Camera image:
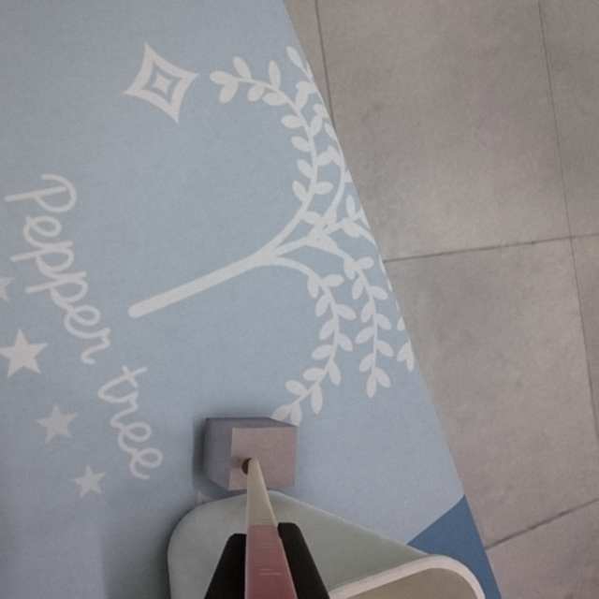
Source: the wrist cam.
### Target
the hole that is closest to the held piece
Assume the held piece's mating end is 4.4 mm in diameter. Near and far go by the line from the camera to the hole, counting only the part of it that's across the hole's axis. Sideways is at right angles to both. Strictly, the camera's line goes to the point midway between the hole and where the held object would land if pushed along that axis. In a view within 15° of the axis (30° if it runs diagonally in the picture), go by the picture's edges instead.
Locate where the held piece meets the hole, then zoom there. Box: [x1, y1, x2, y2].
[220, 410, 320, 510]
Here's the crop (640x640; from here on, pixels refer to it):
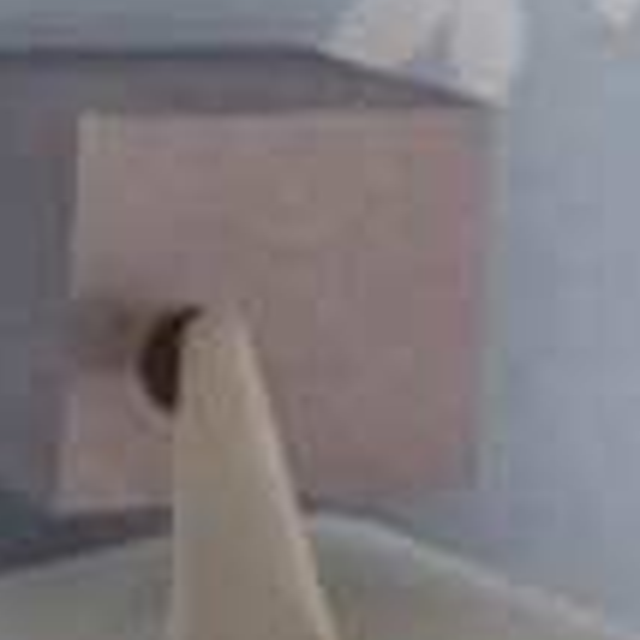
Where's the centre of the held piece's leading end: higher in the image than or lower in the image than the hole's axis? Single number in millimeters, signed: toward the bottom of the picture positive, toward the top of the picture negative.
-1.7
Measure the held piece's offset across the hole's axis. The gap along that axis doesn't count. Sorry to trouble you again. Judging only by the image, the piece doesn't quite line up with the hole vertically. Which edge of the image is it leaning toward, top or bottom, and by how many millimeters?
Top, 1.7 mm
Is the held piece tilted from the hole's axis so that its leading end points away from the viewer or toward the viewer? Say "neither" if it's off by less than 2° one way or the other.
Away
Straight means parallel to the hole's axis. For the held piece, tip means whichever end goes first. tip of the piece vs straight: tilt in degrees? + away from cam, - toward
+24°
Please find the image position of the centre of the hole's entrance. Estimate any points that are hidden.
(189, 360)
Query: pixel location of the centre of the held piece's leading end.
(214, 342)
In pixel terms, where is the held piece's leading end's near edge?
(184, 327)
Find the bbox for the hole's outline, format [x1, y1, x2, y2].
[140, 306, 238, 414]
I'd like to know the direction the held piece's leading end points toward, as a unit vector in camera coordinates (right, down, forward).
[-0.08, 0.17, 0.98]
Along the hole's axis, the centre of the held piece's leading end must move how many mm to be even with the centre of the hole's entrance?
3.8 mm
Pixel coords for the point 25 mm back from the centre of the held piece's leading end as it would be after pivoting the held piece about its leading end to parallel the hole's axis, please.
(385, 424)
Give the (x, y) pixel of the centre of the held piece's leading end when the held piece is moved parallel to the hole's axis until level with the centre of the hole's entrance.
(190, 331)
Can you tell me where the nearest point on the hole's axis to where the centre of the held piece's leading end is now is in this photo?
(212, 372)
